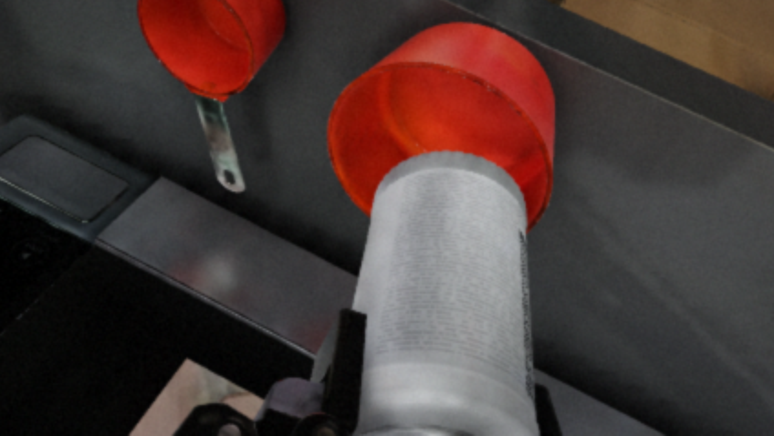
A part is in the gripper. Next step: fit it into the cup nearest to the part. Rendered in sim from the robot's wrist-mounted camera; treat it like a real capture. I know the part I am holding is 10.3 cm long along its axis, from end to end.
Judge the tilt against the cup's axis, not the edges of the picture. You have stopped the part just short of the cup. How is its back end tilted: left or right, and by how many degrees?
Right, 13°
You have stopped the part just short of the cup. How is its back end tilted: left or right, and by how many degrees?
Right, 13°
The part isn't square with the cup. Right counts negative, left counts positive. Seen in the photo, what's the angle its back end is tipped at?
-13°
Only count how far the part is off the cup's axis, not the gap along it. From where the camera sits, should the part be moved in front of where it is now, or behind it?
behind
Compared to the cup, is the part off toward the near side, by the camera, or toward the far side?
Toward the near side, 9.5 mm.
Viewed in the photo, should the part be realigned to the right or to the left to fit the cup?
Left
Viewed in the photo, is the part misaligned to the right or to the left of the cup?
Right
